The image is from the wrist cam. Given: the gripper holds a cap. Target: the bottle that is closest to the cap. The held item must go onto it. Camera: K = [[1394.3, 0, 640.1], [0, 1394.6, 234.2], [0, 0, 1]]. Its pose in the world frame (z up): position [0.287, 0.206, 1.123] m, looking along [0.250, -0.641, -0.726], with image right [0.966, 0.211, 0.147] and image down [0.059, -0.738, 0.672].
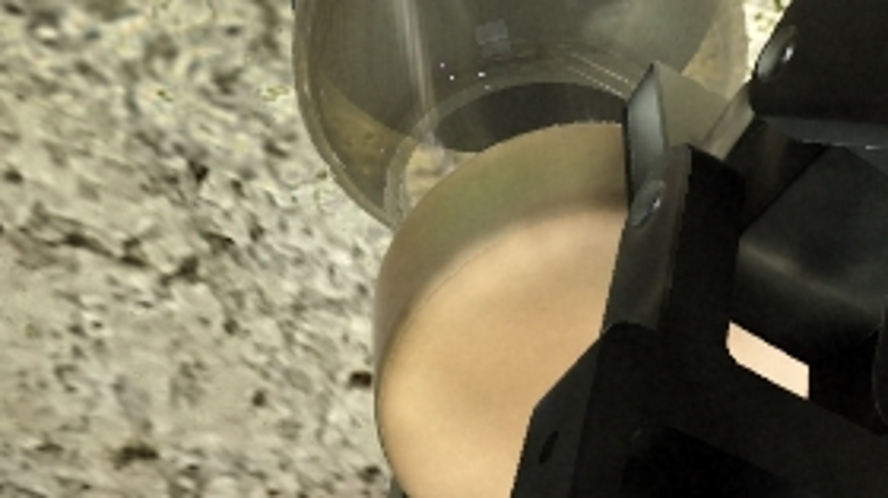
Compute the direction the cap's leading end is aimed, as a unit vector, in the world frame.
[0.00, -0.21, -0.98]
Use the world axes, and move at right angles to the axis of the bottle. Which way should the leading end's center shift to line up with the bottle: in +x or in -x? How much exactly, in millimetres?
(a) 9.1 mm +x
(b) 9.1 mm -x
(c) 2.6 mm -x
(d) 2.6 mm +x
c
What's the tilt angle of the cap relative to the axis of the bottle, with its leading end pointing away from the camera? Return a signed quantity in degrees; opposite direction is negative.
12
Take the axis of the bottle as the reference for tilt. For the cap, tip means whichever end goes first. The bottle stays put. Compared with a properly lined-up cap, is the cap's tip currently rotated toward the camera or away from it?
The tip is rotated 12° away from the camera.
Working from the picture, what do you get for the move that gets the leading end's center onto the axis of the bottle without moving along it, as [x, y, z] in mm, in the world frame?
[-2.6, 0.2, 0.0]
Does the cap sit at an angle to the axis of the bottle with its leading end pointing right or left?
left
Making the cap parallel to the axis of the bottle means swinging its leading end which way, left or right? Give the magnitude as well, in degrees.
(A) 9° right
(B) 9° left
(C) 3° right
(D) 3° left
C
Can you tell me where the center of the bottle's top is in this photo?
(541, 196)
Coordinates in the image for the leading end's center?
(577, 301)
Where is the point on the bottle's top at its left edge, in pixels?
(385, 220)
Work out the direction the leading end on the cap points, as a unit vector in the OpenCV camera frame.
[-0.19, -0.50, 0.84]
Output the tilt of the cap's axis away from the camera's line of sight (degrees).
34
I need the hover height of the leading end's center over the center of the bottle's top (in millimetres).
19.2
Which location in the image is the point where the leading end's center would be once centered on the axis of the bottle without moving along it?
(556, 299)
